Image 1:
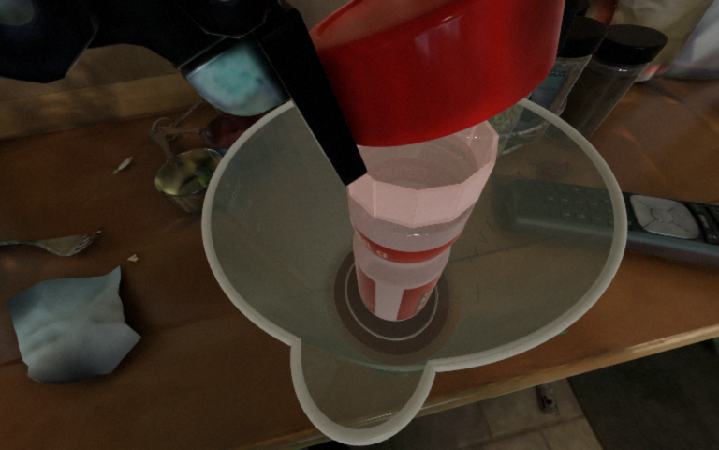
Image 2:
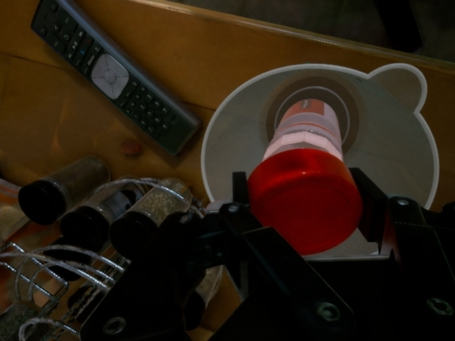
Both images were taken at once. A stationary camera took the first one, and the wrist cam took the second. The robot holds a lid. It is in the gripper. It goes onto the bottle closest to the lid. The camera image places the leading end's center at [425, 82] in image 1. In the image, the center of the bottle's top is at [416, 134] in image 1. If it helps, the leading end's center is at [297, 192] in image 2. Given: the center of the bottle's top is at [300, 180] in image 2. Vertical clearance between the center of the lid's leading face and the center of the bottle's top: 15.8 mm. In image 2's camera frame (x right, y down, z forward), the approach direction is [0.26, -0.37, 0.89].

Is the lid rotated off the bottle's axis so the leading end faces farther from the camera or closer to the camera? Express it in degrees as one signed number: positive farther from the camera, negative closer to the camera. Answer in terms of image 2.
-13

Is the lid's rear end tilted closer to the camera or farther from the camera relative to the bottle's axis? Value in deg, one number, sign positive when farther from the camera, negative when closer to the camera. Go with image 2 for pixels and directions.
13

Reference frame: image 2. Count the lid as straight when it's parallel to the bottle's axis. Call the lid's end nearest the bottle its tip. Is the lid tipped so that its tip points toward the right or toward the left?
Its tip points toward the left.

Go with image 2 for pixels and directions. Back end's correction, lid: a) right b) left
b

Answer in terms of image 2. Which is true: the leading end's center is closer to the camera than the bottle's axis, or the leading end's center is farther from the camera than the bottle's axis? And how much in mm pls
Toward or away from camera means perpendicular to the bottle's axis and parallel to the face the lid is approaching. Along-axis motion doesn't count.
0.1 mm closer

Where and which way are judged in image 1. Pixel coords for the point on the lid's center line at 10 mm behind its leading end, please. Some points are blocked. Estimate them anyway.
[417, 39]

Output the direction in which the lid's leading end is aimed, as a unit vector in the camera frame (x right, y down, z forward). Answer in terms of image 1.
[0.36, 0.62, 0.70]

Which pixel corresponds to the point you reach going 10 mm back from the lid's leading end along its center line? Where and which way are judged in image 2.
[300, 205]

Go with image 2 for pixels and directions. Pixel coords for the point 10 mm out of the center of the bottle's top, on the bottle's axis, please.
[299, 188]

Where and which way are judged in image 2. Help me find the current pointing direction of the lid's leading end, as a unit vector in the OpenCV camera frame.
[0.03, -0.58, 0.81]

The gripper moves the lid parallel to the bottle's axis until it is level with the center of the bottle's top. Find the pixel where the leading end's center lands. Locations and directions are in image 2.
[299, 180]

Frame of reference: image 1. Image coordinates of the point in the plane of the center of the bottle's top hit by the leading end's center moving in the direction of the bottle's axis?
[418, 134]
